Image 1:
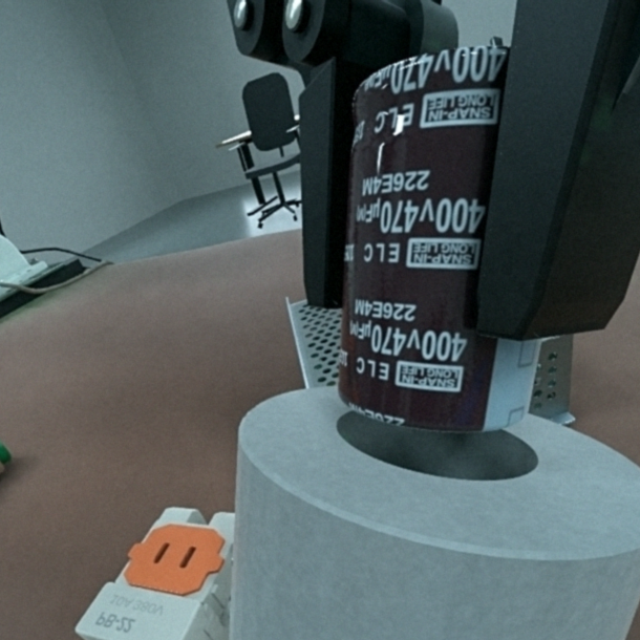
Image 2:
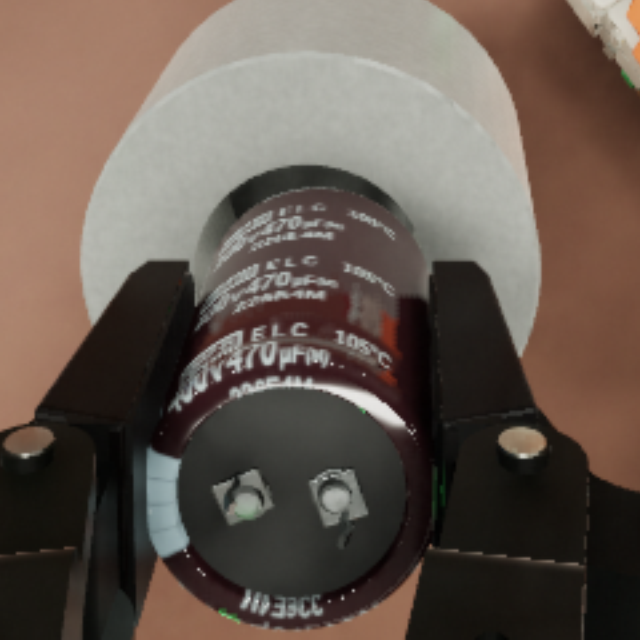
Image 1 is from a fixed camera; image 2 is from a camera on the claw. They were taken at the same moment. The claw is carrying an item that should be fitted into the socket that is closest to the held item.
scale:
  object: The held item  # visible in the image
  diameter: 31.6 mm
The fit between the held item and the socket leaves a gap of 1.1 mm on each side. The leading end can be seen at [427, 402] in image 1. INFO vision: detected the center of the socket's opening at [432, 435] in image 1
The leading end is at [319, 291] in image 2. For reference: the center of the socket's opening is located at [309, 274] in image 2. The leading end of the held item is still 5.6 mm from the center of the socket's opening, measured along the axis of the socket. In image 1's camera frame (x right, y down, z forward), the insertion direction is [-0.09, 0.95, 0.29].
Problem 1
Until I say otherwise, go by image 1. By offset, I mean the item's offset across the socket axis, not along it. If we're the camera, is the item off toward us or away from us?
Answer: away from us
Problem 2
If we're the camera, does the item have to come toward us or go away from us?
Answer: toward us
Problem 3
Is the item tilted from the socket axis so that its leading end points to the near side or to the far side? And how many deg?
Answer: Far side, 1 degree
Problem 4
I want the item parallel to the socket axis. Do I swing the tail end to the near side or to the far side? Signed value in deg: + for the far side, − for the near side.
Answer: 1
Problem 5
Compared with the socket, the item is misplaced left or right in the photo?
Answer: Left
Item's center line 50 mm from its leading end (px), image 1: [467, 64]
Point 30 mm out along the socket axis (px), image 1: [464, 256]
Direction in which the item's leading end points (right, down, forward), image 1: [-0.03, 0.95, 0.30]
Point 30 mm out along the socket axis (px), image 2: [285, 396]
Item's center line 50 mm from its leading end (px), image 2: [287, 520]
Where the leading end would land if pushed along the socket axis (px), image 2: [323, 272]
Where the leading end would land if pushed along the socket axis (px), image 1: [422, 432]
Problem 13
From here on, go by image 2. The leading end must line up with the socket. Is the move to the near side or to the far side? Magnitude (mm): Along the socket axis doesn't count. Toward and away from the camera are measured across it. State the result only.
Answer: Far side, 0.7 mm
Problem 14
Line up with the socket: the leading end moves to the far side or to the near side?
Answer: Far side
